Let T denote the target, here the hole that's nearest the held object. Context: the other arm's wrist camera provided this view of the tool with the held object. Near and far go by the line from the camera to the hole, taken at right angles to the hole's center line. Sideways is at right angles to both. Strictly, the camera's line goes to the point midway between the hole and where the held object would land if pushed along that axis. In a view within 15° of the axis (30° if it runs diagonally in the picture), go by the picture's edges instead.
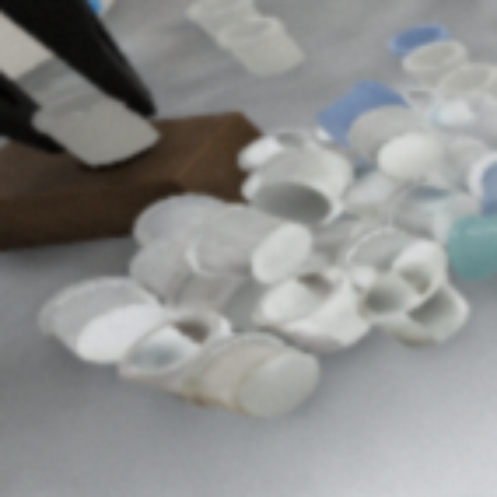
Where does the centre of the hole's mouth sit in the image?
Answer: (119, 152)

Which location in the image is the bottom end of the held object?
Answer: (124, 148)

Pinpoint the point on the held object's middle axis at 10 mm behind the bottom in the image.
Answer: (95, 123)

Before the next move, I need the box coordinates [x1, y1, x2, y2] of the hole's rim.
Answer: [79, 133, 158, 172]

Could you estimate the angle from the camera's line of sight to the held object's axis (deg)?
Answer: 72

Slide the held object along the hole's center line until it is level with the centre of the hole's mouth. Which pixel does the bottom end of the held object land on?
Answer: (131, 154)

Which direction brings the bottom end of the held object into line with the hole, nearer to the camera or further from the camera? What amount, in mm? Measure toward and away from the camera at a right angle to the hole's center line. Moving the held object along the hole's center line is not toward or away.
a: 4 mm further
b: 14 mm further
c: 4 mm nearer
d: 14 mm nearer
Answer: a

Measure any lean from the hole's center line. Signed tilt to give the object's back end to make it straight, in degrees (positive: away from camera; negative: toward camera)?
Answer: -7°

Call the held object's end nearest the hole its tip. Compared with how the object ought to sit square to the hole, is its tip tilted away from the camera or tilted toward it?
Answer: Toward it

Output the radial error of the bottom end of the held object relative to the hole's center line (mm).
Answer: 5
